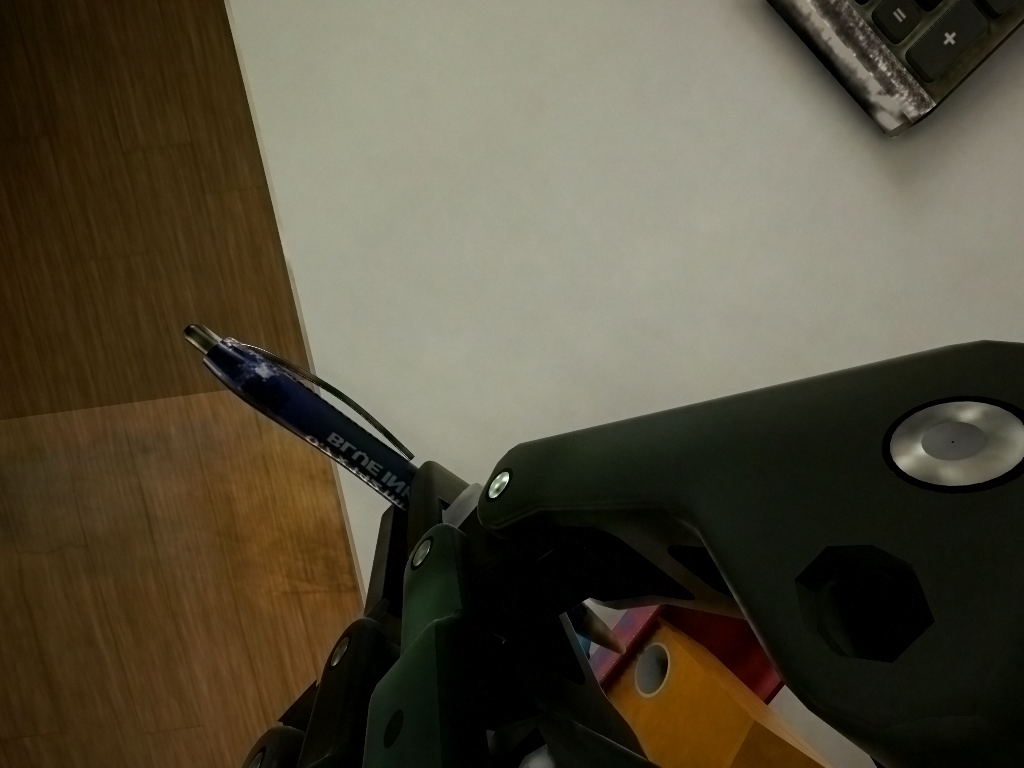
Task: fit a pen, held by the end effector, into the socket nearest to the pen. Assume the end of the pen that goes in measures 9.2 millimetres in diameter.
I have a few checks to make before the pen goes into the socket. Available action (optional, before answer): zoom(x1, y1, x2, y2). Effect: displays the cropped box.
zoom(540, 580, 700, 740)
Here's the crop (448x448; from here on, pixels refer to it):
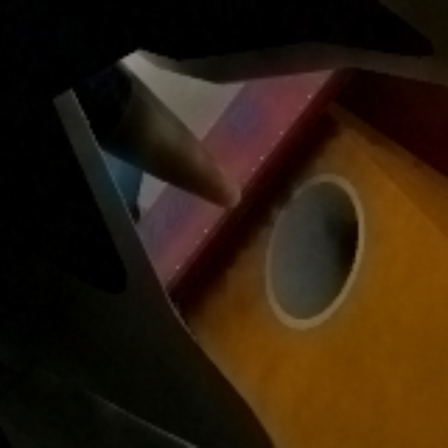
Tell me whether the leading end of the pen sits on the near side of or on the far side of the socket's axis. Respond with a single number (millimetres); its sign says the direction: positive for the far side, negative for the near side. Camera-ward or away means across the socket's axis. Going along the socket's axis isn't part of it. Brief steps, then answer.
Leading end at (232, 197), socket at (313, 248)
Gap along the axis ≈ 11.6 mm
Pushed straight in, it lands at (320, 256)
Its miss has a component of 9.9 px to the near side
Scale that way ≈ 6.37 px/mm
Offset = 9.9 / 6.37 = 1.6 mm
Final answer: -1.6
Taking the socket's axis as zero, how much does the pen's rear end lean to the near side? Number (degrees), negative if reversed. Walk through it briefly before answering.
Leading end at (232, 197)
10 mm back along its center line: (164, 145)
If it were straight, that would be at (156, 145)
The difference has a component of 7.0 px to the near side
At about 5.08 px/mm, that's 7.0 / 5.08 = 1.4 mm
Its rear end leans asin(1.4 / 10) = 8° that way, so its leading end points to the far side
Final answer: 8
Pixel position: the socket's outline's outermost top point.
(338, 185)
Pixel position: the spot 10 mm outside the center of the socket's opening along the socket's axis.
(238, 198)
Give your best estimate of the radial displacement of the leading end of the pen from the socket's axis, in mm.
1.6 mm
